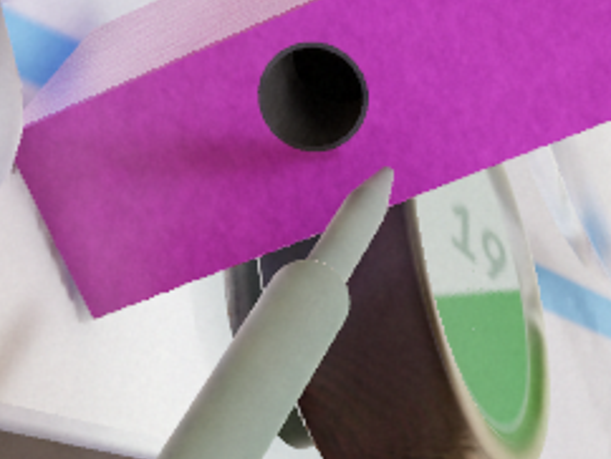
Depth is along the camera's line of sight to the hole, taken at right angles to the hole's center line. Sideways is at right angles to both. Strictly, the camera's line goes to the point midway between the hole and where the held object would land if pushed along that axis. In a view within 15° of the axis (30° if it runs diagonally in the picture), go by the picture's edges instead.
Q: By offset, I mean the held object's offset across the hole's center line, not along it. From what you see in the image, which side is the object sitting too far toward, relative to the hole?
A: The right
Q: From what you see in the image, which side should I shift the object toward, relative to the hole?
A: The left
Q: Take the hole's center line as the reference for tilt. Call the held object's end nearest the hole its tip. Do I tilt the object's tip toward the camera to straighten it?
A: No.
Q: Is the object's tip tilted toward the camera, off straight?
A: Yes.
